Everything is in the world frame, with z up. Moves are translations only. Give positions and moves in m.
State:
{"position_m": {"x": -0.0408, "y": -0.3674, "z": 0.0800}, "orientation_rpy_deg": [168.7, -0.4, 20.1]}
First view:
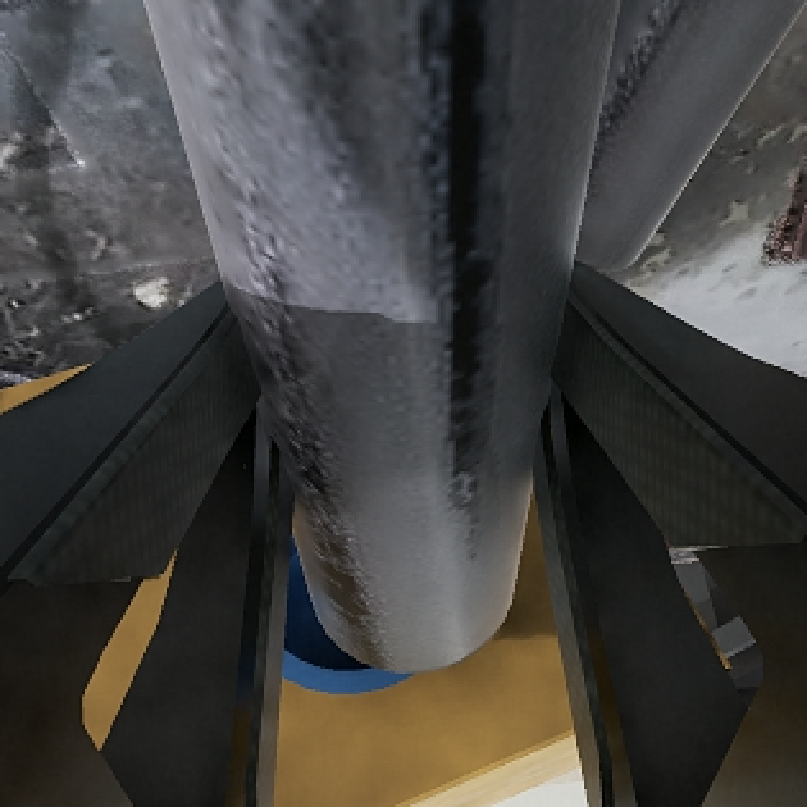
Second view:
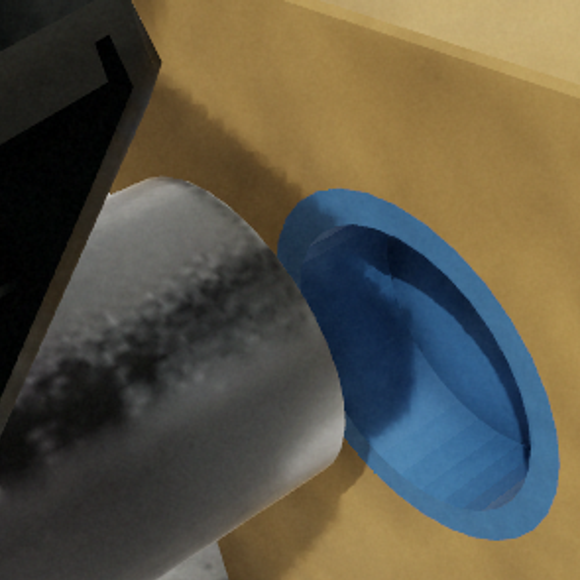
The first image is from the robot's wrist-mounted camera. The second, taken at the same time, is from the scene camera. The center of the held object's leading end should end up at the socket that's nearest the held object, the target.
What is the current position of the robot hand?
{"x": -0.0408, "y": -0.3674, "z": 0.0800}
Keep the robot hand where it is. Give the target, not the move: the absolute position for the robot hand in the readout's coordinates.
{"x": -0.0408, "y": -0.3674, "z": 0.0800}
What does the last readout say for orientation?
[168.7, -0.4, 20.1]
